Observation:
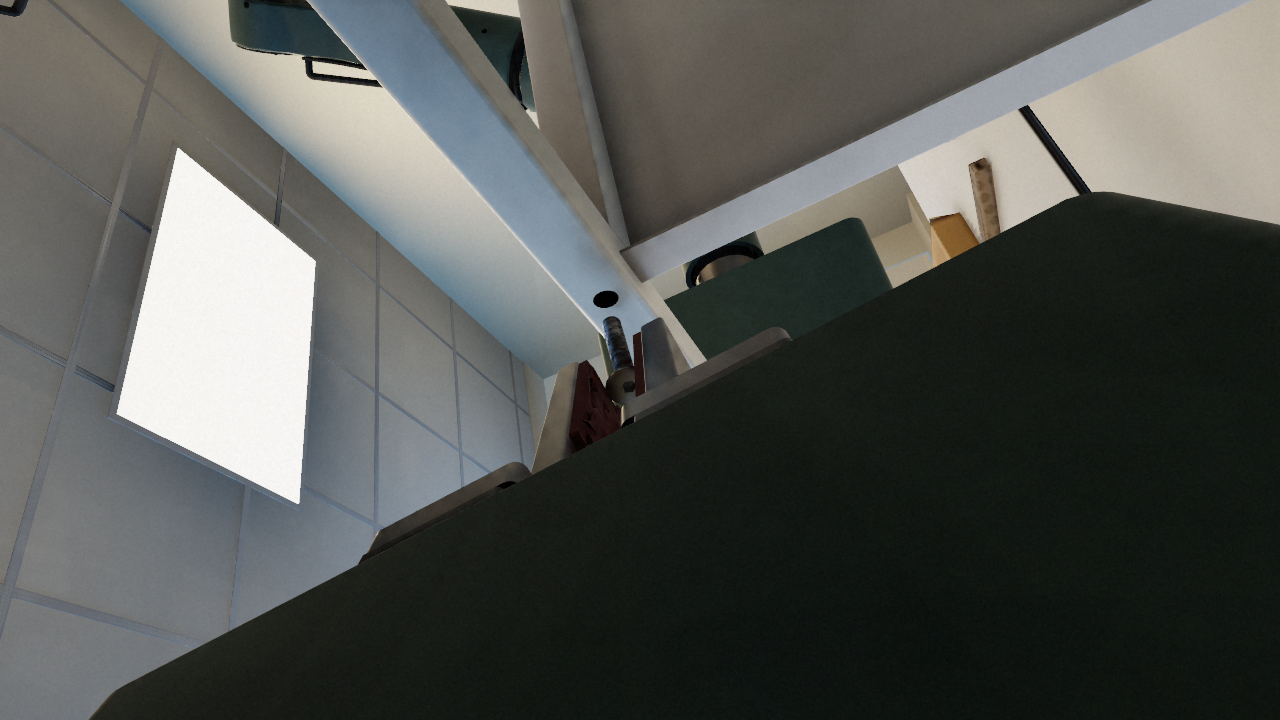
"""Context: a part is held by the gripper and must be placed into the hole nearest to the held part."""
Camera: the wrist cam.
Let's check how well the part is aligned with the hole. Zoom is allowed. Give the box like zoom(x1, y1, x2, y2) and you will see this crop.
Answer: zoom(520, 240, 720, 440)
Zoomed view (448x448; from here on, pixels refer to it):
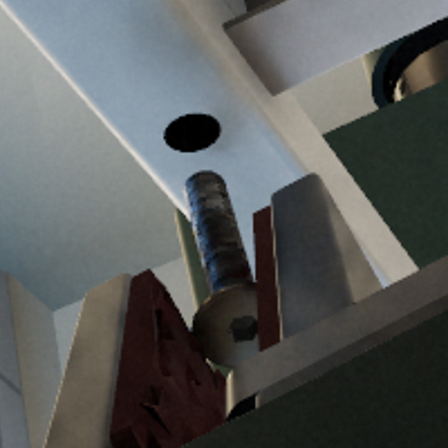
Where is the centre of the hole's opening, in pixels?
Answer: (192, 132)
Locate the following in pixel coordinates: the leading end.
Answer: (203, 185)
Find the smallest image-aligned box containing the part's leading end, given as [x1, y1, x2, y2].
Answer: [181, 167, 225, 203]
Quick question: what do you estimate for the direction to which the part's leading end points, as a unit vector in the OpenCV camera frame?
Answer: [-0.18, -0.59, 0.79]
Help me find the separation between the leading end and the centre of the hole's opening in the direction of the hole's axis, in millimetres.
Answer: 5 mm
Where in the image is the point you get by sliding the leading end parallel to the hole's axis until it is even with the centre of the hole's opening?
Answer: (197, 155)
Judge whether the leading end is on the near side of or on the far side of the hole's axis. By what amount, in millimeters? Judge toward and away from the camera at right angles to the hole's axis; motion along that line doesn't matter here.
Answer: far side, 4 mm
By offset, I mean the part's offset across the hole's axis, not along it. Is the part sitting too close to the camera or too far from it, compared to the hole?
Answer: Too far
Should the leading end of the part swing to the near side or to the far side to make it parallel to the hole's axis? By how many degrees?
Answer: near side, 15°
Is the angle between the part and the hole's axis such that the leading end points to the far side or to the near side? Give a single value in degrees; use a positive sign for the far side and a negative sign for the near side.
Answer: 15
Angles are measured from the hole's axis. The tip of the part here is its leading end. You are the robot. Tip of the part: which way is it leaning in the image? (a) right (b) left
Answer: b
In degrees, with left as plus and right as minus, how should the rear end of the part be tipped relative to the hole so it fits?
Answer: +2°
